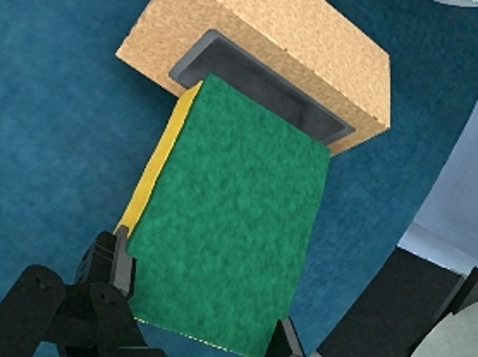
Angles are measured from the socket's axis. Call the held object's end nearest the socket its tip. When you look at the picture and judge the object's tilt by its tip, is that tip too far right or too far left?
The tip is too far right.

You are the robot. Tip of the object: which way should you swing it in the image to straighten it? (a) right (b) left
b

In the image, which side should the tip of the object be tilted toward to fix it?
Left

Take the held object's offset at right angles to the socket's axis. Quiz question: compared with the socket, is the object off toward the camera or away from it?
Away from it

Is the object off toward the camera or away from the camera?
away from the camera

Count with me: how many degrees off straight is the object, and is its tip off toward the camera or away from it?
6 degrees, toward the camera.

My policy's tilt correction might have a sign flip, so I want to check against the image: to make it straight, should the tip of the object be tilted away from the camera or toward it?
The tip should be tilted away from the camera.
